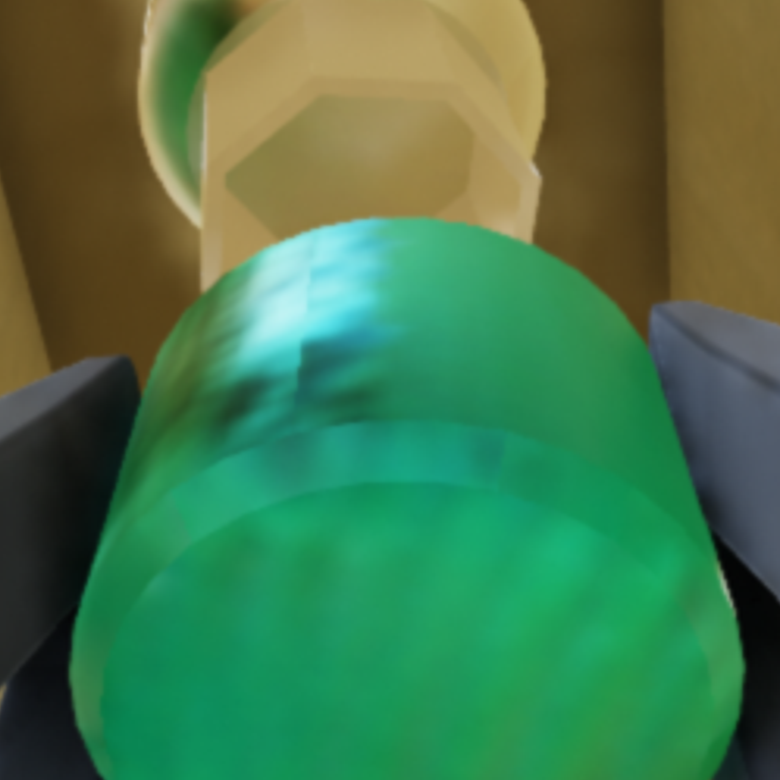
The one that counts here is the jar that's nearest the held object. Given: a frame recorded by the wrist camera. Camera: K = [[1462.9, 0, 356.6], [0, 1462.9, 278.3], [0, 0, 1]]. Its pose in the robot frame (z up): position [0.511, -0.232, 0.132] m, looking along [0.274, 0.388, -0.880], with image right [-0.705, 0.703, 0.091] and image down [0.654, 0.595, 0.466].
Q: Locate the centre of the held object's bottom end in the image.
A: (404, 452)
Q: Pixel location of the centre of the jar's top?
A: (369, 235)
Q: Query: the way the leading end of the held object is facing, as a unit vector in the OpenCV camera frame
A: [0.01, -0.45, 0.89]
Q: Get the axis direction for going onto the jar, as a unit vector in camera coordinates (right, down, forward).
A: [-0.09, -0.47, 0.88]
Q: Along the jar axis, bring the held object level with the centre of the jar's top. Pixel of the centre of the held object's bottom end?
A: (363, 258)
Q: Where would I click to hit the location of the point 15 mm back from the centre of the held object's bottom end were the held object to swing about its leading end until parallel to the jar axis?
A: (439, 619)
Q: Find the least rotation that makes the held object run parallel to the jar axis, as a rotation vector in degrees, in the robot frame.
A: [-5, -3, 0]
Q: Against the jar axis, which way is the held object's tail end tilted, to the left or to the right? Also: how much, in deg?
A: 5.2° left
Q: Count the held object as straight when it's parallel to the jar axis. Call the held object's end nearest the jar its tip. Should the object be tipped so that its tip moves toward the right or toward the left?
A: Its tip should move toward the left.
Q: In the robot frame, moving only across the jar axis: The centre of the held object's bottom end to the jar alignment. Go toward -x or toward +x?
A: -x
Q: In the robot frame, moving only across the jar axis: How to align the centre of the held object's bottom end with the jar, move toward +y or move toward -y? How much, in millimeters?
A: 1.0 mm -y
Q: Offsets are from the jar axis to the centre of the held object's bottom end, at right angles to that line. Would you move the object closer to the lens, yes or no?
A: Yes
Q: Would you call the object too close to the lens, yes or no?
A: No
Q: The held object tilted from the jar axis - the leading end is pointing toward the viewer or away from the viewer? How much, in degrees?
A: 2.2° away
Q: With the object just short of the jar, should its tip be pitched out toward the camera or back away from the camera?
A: Out toward the camera
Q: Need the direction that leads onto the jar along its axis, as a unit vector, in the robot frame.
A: [0.00, 0.00, -1.00]
